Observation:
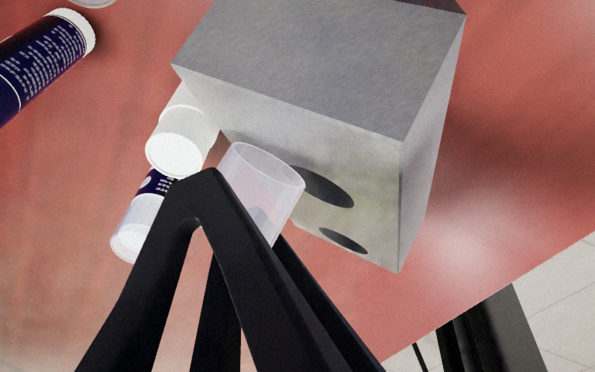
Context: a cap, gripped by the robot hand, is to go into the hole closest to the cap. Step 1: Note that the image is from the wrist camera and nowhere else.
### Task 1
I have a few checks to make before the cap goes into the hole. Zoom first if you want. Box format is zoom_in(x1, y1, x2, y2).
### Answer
zoom_in(110, 10, 370, 270)
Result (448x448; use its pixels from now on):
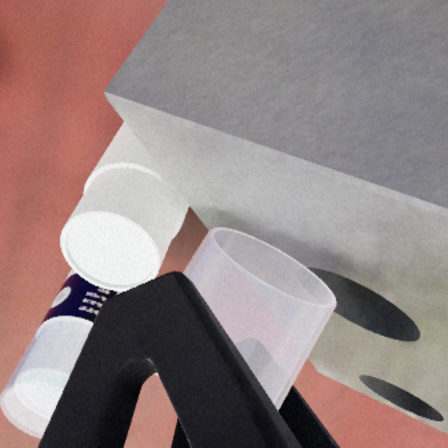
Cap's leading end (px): (272, 269)
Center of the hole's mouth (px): (357, 306)
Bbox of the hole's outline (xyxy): [297, 267, 420, 341]
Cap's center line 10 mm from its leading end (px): (243, 319)
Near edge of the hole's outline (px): (372, 290)
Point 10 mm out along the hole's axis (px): (332, 352)
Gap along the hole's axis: 4.3 mm
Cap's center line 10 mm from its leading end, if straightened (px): (243, 318)
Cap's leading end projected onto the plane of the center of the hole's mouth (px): (285, 248)

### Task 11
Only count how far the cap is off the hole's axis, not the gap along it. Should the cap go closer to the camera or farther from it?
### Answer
Farther

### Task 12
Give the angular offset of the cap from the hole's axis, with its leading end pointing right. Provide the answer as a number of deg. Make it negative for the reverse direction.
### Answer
0

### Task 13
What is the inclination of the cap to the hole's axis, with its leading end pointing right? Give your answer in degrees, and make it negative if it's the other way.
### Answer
0
